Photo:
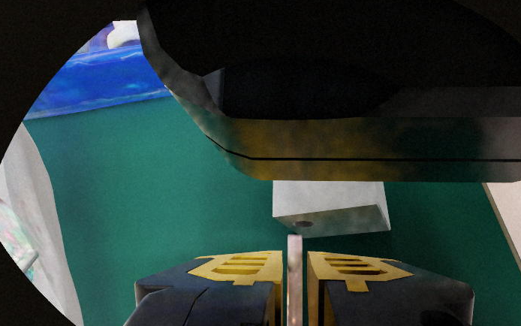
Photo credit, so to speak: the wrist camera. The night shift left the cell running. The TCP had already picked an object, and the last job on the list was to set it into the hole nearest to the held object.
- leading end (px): (294, 234)
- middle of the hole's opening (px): (303, 224)
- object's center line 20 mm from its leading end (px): (294, 290)
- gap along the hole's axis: 4.9 mm
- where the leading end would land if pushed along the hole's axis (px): (294, 222)
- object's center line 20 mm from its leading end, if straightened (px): (295, 290)

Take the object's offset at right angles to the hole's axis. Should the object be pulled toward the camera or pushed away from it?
pushed

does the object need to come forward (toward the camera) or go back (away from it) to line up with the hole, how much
back, 2.5 mm

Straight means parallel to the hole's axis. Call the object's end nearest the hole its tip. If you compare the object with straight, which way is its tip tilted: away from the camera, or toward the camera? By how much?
Toward the camera, 15 degrees

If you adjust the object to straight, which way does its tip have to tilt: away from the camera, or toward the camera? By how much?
Away from the camera, 15 degrees
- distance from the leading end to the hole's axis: 4.2 mm
